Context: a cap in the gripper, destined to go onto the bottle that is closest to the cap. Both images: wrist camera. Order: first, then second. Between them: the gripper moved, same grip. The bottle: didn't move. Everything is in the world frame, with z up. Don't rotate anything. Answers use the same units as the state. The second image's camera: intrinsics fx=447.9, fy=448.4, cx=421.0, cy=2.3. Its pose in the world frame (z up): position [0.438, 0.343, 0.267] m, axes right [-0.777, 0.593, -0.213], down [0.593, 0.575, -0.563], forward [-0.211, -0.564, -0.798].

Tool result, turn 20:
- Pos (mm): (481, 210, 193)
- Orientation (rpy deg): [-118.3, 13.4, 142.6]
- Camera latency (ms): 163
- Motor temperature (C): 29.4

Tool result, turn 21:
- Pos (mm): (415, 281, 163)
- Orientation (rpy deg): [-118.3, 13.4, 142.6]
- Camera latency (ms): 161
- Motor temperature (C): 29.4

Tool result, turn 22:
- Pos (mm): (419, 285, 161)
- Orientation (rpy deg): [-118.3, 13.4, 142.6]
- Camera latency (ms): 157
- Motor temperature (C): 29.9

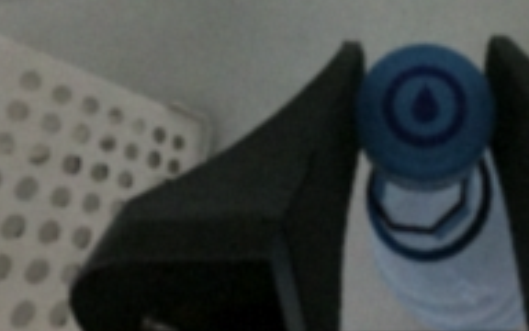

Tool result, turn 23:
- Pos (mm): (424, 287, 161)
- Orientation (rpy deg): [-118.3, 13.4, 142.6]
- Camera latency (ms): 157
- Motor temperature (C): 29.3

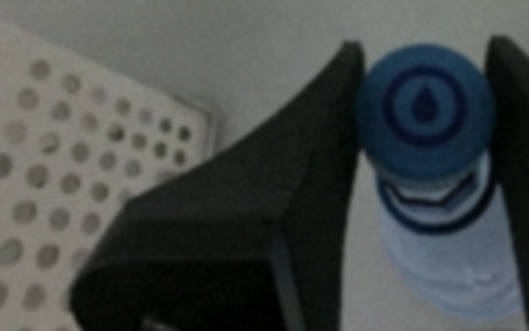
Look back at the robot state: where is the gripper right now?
(424, 287, 161)
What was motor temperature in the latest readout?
29.3 C
